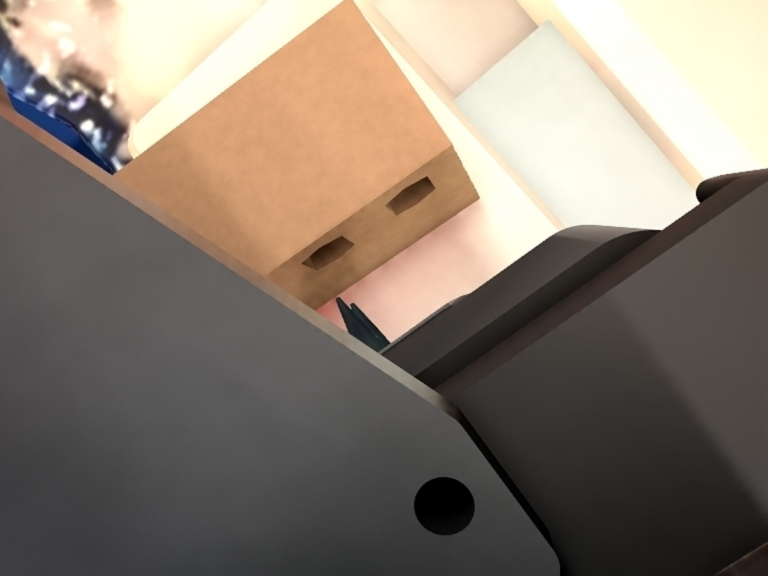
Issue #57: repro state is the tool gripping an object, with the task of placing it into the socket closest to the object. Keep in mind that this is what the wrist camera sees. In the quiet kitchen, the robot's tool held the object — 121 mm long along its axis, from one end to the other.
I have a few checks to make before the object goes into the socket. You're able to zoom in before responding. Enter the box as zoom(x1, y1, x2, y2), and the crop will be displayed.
zoom(200, 180, 390, 370)
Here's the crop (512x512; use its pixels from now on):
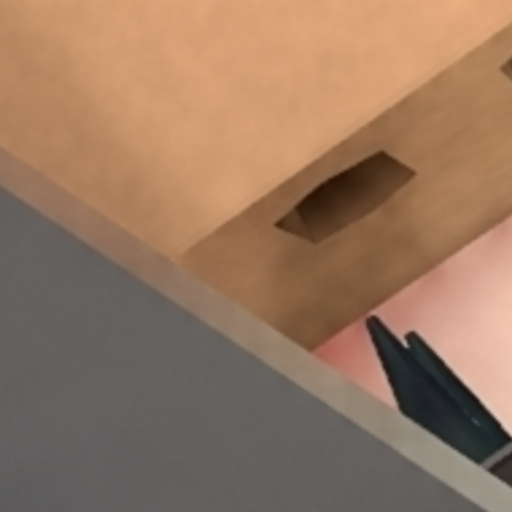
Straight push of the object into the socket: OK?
No. Move the object 2.4 mm right and 2.9 mm to the far side. Then guide it straight in.
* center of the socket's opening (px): (346, 198)
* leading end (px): (389, 325)
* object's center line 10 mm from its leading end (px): (454, 428)
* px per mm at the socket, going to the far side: 3.9
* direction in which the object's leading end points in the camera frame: [-0.53, -0.82, 0.24]
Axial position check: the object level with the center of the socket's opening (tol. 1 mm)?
no
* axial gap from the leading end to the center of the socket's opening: 12.1 mm
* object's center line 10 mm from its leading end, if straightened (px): (452, 430)
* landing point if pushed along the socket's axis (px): (316, 203)
